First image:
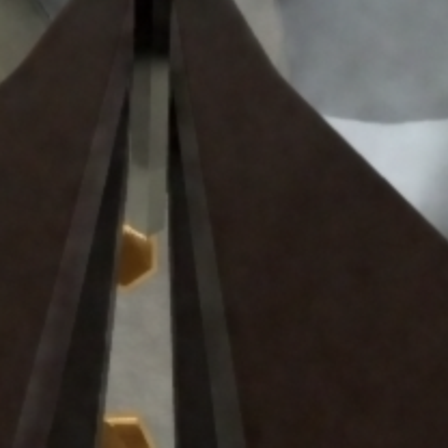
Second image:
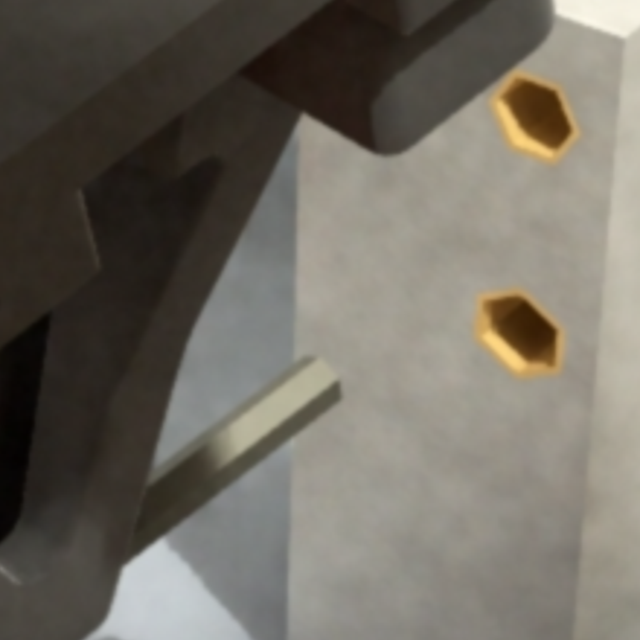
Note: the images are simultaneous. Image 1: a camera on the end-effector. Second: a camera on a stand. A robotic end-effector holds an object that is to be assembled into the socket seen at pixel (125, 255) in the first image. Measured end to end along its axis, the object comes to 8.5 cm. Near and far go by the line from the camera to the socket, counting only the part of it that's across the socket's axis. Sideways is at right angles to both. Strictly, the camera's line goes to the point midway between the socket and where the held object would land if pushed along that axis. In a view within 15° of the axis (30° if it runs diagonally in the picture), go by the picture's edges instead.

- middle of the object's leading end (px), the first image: [147, 218]
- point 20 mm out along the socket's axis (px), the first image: [96, 198]
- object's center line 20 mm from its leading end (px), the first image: [152, 117]
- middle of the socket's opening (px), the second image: [519, 333]
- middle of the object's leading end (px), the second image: [323, 377]
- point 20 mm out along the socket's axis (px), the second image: [403, 432]
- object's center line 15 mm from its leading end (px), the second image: [204, 465]
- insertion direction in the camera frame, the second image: [0.61, -0.49, 0.63]
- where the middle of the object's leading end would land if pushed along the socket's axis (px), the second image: [453, 270]
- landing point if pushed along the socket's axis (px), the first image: [175, 281]

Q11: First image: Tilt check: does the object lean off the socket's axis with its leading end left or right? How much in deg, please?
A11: 16° left

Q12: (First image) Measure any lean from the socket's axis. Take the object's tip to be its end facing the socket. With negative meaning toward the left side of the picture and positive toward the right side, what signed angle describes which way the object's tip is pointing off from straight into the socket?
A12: -16°

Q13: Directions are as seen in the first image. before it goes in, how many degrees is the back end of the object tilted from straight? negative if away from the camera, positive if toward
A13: -5°

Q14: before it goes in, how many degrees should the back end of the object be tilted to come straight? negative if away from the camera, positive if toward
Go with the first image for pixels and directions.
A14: +5°

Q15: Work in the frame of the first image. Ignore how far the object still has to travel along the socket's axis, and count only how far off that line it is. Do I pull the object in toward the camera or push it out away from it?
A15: Push it out away from the camera, 7 mm.

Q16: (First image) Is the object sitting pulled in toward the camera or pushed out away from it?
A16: Pulled in toward the camera, 7 mm.
